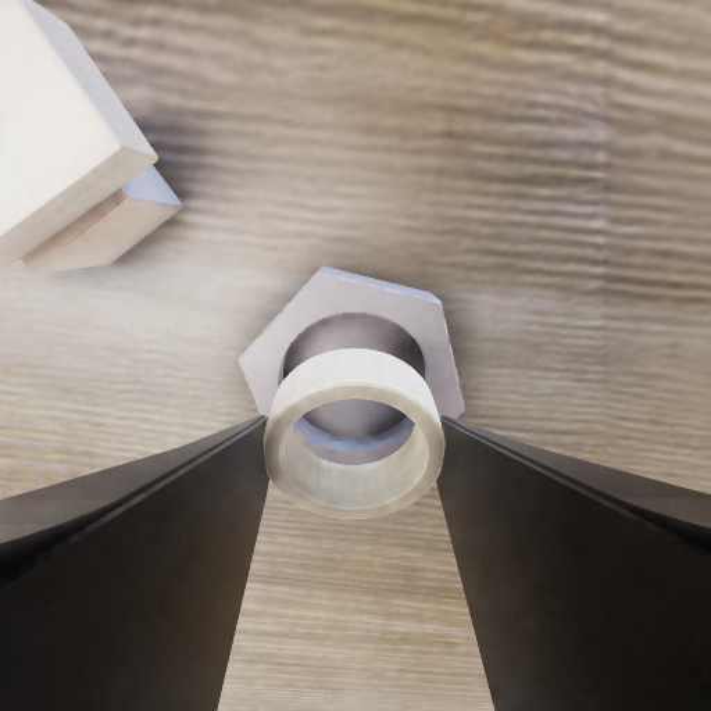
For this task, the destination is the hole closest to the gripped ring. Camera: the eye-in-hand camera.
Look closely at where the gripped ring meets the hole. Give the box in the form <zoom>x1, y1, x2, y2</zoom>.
<zoom>250, 240, 540, 530</zoom>
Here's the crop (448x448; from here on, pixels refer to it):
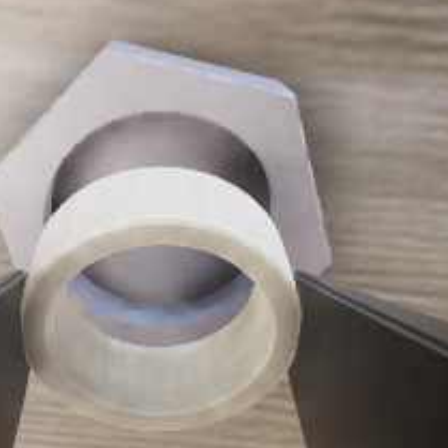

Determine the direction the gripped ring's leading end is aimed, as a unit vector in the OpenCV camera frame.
[-0.01, -0.49, 0.87]

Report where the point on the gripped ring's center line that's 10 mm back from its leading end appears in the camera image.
(160, 316)

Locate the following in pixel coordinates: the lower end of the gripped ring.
(159, 275)

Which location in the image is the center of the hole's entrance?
(161, 225)

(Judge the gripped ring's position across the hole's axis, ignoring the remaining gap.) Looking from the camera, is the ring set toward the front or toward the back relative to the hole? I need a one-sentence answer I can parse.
It is set toward the back.

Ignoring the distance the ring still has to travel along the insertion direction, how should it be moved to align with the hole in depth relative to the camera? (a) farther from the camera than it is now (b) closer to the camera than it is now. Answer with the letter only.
b

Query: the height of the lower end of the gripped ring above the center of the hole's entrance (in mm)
16.4 mm

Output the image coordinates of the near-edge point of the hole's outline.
(161, 110)

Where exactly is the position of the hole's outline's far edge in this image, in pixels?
(161, 328)

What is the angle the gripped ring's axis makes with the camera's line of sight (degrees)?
38 degrees

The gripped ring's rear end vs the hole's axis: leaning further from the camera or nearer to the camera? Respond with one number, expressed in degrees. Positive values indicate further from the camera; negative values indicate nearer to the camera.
11

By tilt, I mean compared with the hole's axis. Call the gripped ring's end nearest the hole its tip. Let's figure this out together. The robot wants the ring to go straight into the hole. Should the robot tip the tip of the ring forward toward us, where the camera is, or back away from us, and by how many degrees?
Back away from us, 11 degrees.

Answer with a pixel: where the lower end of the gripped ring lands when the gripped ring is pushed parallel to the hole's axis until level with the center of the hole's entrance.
(159, 236)
